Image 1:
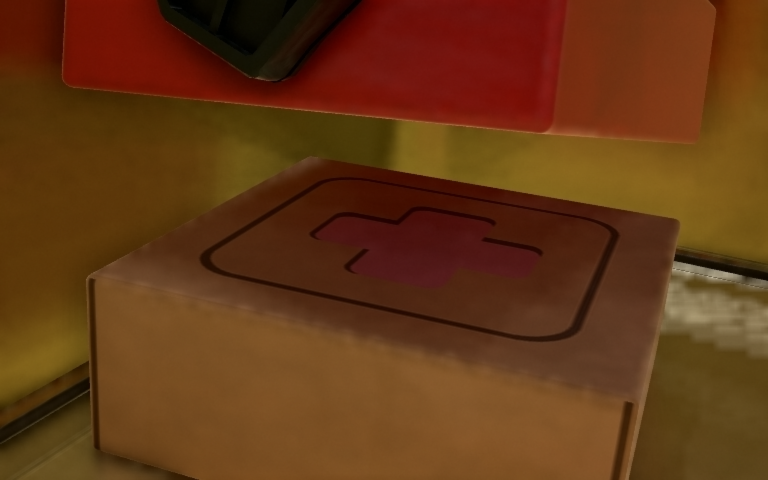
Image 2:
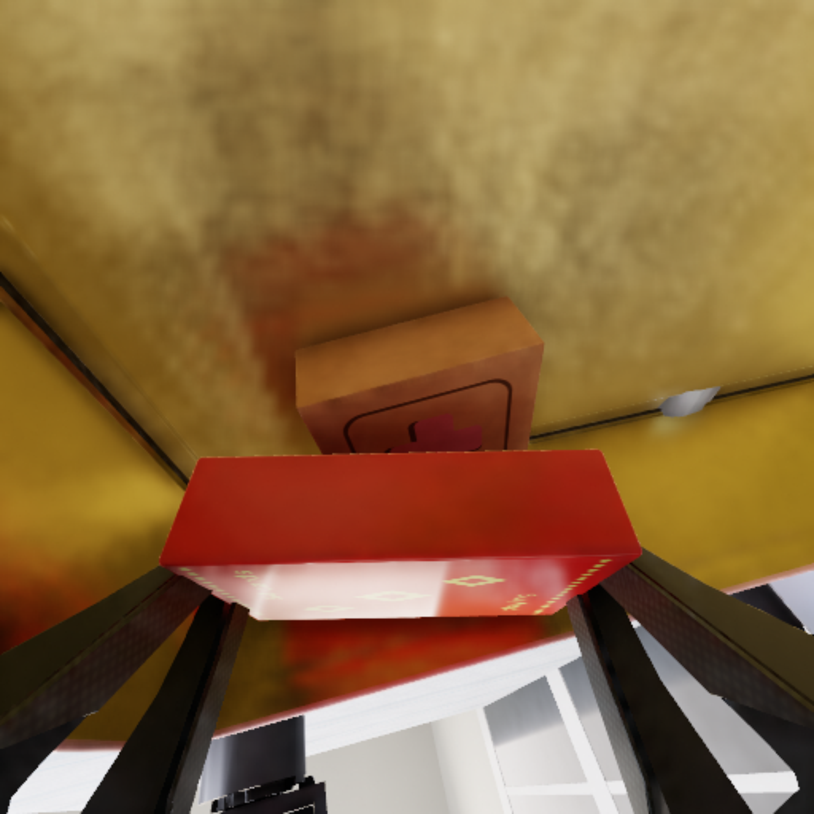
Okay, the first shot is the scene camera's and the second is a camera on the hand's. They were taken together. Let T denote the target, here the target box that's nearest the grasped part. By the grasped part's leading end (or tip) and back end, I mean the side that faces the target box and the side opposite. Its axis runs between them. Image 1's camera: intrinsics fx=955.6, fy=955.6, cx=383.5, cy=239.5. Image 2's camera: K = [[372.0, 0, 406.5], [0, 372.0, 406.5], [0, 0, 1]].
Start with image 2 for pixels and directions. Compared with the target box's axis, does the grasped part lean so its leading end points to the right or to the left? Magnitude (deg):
Right, 12 degrees

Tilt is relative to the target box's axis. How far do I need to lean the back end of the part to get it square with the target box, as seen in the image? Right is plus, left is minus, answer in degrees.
12°

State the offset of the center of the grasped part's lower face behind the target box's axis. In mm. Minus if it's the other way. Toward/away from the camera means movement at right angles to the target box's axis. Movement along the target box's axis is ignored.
+2.3

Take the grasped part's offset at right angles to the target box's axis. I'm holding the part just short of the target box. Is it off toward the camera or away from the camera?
It's off away from the camera.

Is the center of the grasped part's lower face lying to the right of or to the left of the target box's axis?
Left

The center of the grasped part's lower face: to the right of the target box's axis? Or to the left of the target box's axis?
Left

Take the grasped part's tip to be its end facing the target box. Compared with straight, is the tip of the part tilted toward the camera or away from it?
The tip is tilted 3° toward the camera.

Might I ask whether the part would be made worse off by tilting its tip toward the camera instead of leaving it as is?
Yes

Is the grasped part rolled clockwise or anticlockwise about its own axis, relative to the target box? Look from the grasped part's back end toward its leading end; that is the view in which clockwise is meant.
Clockwise

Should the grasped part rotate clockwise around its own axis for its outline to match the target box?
No
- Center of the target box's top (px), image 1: (426, 240)
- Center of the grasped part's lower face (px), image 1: (444, 121)
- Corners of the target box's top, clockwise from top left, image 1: (78, 272), (307, 150), (684, 216), (643, 406)
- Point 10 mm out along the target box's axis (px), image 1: (433, 164)
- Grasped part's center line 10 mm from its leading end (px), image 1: (451, 45)
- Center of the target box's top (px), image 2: (434, 450)
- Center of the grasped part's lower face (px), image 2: (402, 505)
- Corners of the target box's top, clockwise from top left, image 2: (293, 408), (547, 340), (525, 477), (358, 524)
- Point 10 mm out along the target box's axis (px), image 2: (444, 479)
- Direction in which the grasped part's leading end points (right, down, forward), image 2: [-0.02, -0.78, 0.63]
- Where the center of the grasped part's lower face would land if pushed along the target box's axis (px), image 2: (393, 467)
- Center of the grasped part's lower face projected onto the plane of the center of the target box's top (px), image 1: (435, 209)

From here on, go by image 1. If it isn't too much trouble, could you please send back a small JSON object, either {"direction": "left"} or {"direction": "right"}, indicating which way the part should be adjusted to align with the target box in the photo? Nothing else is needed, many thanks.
{"direction": "left"}

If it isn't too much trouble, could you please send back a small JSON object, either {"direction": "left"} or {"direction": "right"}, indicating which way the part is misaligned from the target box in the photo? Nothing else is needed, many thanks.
{"direction": "right"}
